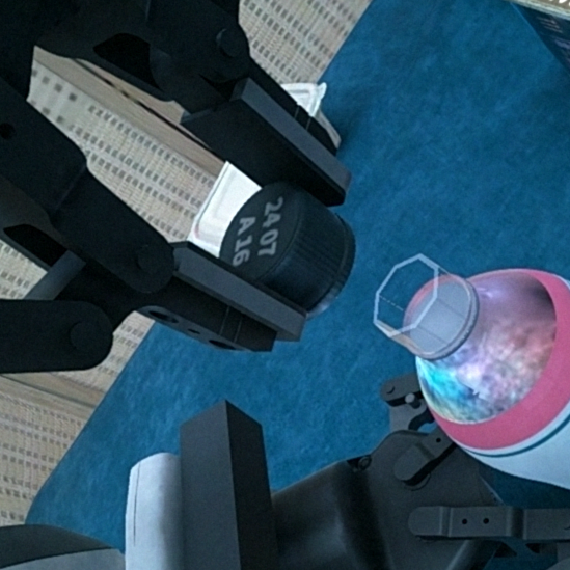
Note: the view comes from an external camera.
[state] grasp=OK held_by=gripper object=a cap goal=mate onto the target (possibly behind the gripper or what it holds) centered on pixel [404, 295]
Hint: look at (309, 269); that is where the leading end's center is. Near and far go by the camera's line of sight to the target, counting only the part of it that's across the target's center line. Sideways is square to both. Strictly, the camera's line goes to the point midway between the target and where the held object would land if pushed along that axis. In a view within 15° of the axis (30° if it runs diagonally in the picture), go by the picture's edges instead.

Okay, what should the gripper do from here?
Swing the cap's back end 3° down in the image and 6° away from the camera, pivoting on its leading end. Shift the cap 7.7 mm up in the image and 1.5 mm toward the camera. Then push it straight on.

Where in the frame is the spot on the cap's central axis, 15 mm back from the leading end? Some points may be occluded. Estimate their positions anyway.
(268, 241)

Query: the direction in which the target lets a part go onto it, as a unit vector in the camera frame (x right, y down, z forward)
[0.69, 0.32, 0.65]

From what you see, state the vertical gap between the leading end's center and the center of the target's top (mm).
30.0 mm

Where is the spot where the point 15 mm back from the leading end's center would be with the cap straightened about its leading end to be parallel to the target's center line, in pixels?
(263, 242)

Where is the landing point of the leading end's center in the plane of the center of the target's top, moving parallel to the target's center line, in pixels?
(387, 316)

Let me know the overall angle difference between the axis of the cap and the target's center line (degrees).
7°
